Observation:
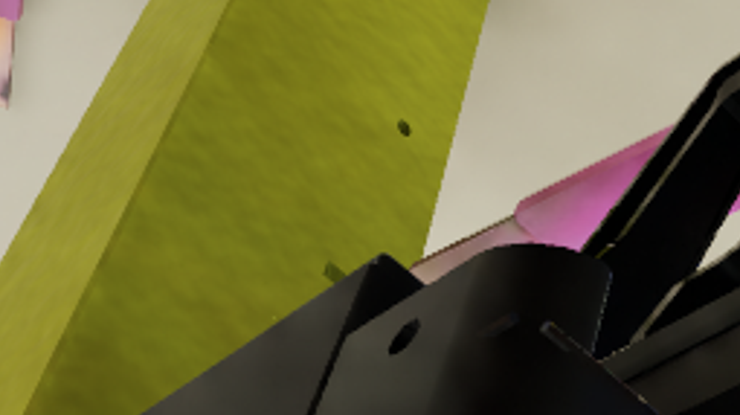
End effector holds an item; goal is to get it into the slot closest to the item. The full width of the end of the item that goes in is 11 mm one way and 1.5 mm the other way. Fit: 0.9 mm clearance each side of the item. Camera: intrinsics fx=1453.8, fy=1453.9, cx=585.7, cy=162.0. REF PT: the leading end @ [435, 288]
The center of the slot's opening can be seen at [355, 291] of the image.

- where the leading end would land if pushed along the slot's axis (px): [381, 318]
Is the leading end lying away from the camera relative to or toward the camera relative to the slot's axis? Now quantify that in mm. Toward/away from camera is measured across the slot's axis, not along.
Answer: away, 2 mm
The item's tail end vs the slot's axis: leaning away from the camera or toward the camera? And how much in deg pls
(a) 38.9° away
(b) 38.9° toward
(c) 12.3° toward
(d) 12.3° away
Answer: c
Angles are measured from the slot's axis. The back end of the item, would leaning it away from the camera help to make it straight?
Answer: Yes
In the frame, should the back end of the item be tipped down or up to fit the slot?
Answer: up
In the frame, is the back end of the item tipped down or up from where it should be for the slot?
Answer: down
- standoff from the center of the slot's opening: 12 mm
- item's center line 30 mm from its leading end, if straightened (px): [585, 206]
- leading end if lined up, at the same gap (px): [409, 260]
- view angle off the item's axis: 41.7°
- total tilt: 12.6°
